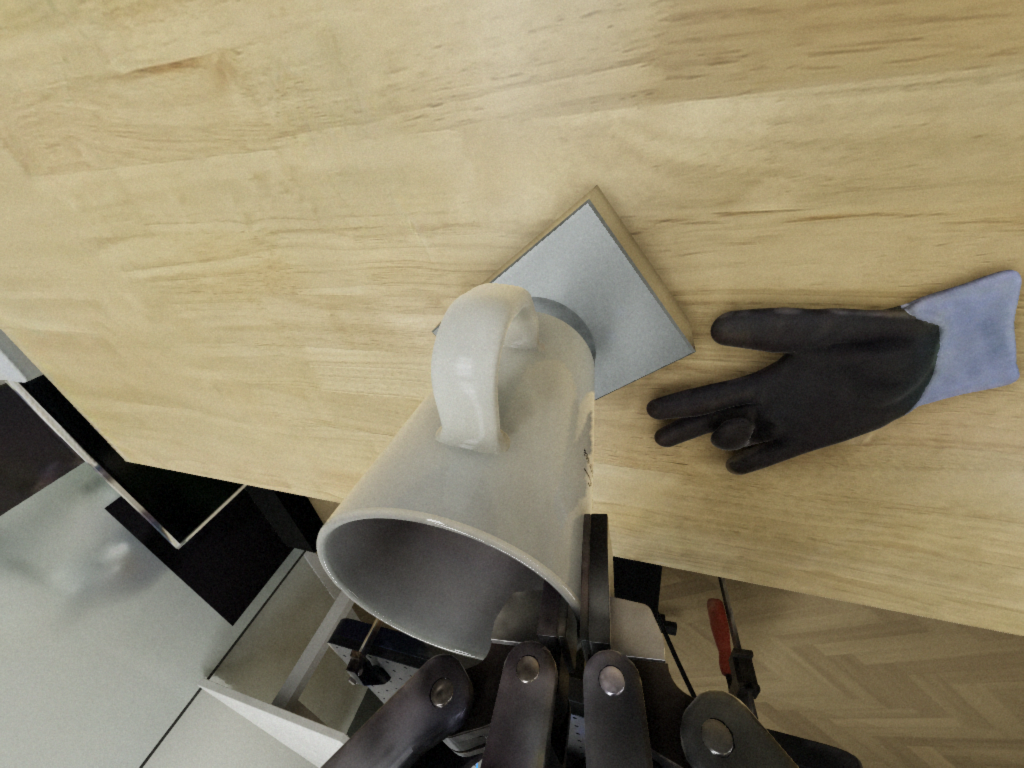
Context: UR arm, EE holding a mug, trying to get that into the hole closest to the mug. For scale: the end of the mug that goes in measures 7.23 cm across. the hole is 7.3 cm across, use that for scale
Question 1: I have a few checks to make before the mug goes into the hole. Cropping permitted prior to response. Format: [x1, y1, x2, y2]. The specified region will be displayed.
[240, 180, 800, 740]
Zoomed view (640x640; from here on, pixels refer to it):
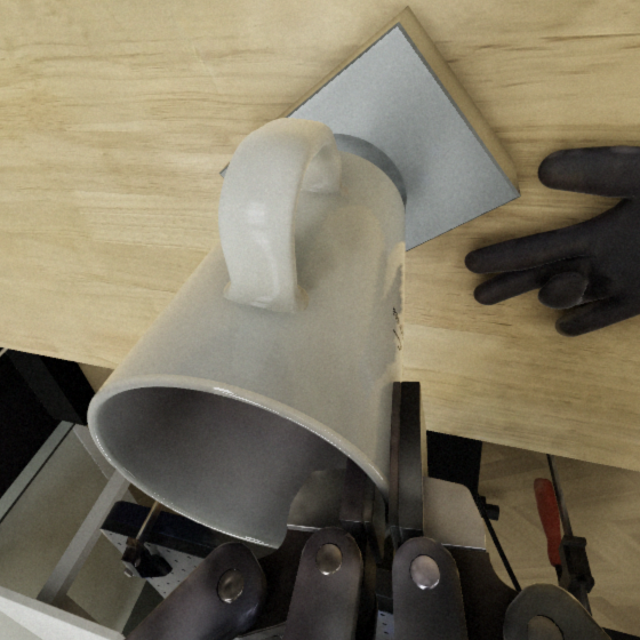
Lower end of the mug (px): [333, 212]
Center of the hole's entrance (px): [338, 196]
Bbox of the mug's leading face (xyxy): [267, 148, 404, 266]
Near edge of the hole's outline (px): [363, 139]
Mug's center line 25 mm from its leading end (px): [322, 243]
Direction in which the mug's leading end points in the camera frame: [0.24, -0.59, 0.77]
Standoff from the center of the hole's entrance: 27.8 mm
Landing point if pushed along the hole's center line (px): [345, 184]
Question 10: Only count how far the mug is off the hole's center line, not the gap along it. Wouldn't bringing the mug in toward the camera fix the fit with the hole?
No
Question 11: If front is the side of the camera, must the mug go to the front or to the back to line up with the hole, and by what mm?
To the back, 8.7 mm.
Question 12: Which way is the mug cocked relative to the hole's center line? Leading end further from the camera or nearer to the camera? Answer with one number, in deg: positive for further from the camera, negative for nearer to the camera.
-1
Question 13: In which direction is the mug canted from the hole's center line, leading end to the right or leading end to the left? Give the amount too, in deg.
2° left
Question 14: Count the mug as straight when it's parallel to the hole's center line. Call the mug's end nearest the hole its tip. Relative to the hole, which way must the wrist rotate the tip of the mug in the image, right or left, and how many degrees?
Right, 2 degrees
